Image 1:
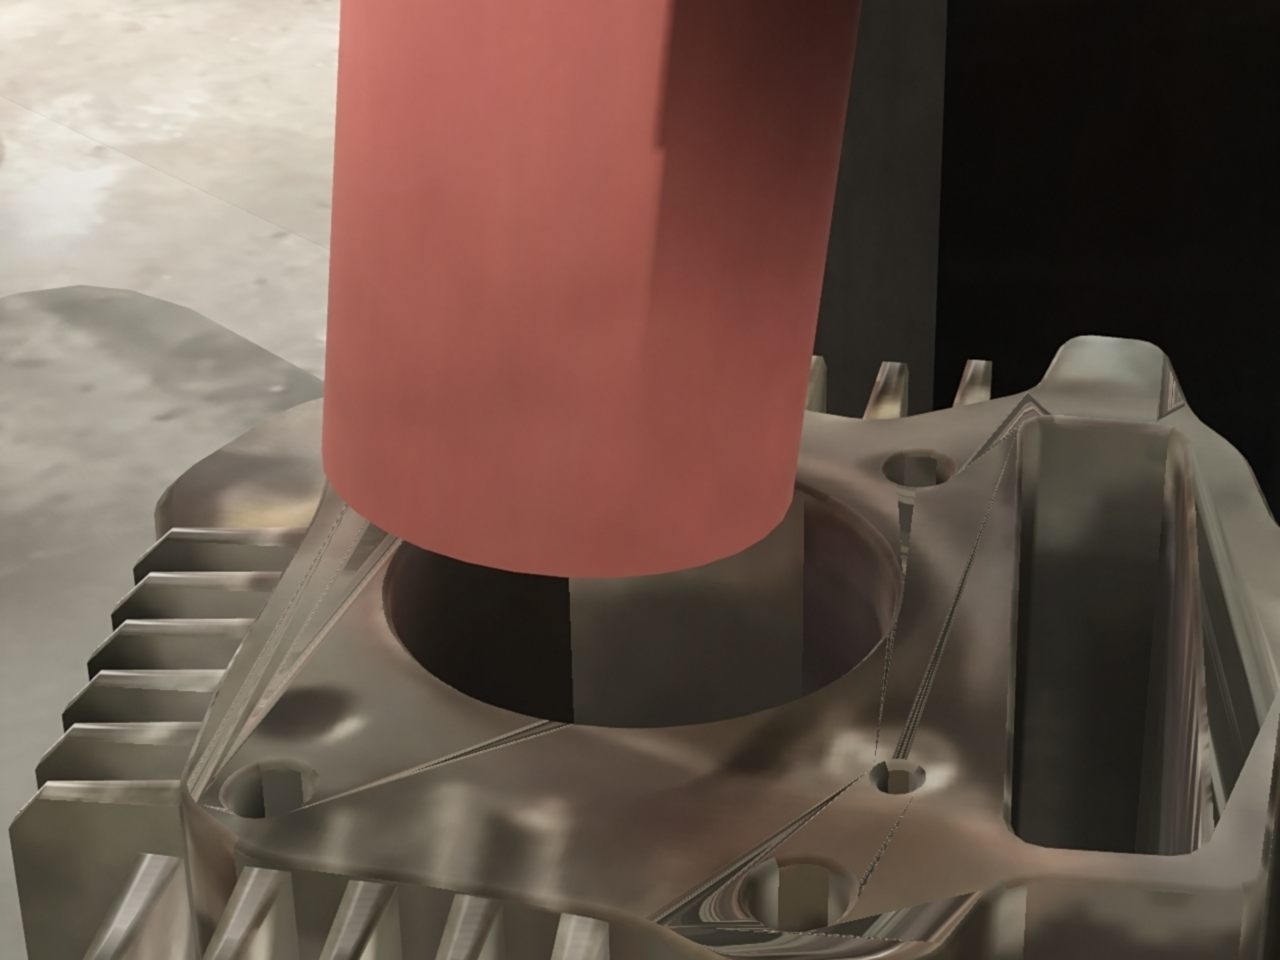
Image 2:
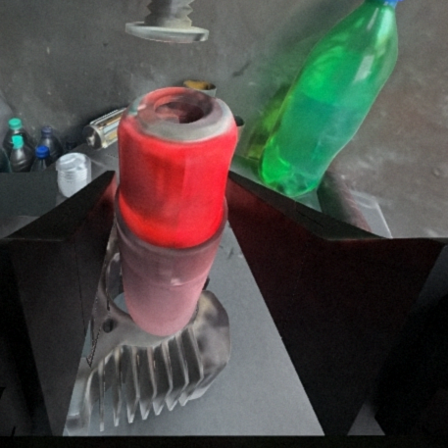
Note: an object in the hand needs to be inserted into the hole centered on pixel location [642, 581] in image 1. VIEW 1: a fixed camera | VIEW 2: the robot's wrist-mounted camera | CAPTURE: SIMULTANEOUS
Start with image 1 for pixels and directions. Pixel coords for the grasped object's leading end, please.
[558, 465]
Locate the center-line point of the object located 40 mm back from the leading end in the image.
[593, 75]
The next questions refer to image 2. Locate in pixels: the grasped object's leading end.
[159, 290]
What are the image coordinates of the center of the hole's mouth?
[140, 275]
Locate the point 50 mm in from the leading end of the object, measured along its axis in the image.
[164, 252]
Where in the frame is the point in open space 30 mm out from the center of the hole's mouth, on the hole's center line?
[144, 250]
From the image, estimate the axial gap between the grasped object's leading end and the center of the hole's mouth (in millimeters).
5 mm
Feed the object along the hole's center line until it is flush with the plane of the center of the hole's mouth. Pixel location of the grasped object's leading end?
[158, 294]
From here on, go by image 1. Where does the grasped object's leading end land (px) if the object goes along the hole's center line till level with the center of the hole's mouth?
[559, 505]
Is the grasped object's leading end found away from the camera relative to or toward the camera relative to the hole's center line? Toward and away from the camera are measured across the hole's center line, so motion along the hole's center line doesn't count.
away
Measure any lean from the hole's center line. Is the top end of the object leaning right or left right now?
Right
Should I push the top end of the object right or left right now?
Left
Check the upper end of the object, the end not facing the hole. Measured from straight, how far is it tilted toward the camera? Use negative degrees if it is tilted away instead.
-3°
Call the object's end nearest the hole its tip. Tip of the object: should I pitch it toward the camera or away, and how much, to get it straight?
Away, 3°
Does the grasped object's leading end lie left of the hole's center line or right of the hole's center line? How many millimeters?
left, 8 mm
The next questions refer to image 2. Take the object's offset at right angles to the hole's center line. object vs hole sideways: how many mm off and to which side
15 mm, right
